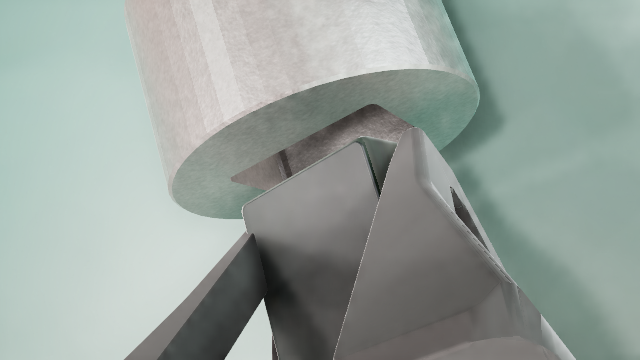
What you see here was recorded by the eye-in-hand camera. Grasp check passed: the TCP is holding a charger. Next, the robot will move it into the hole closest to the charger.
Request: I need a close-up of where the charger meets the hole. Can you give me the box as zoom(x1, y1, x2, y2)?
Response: zoom(150, 0, 500, 350)
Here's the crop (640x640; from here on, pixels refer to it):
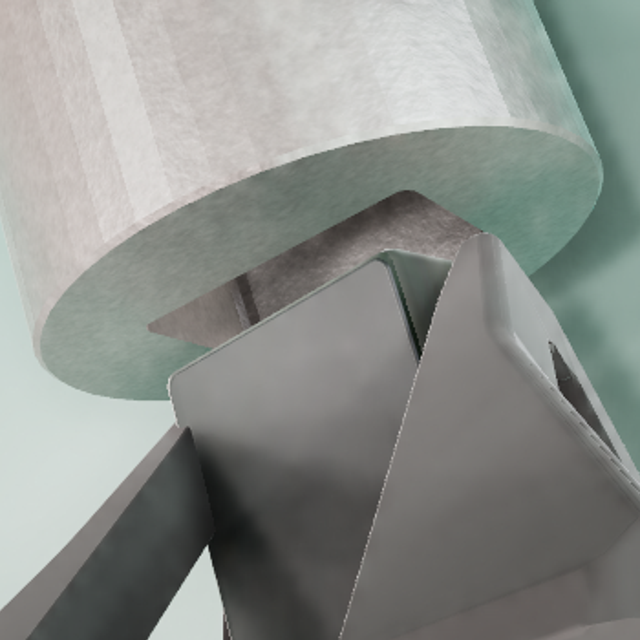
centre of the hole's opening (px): [325, 283]
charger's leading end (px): [339, 321]
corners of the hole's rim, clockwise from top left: [138, 328], [407, 186], [500, 241], [259, 361]
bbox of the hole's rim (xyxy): [138, 186, 500, 361]
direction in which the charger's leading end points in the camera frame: [-0.27, -0.91, 0.32]
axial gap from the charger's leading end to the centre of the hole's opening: 5.7 mm
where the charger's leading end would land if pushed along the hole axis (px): [324, 275]

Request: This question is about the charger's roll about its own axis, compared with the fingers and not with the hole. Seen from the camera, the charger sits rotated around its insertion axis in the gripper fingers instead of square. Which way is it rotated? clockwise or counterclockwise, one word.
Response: counterclockwise

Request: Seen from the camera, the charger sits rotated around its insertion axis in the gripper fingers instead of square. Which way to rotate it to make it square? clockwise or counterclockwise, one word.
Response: clockwise

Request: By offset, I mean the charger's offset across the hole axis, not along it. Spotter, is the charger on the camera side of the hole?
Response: Yes

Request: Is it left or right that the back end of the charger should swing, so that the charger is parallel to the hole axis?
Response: right

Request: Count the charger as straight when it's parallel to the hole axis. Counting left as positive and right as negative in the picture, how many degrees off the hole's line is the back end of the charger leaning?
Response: 1.9°

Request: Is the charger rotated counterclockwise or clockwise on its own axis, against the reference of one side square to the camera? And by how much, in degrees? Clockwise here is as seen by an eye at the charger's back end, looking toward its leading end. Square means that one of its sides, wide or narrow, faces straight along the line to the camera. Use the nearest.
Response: counterclockwise, 34.8°

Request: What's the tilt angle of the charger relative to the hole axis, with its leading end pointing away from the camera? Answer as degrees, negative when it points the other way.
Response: -0.4

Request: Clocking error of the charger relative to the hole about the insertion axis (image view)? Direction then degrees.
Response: CCW 11.6 deg
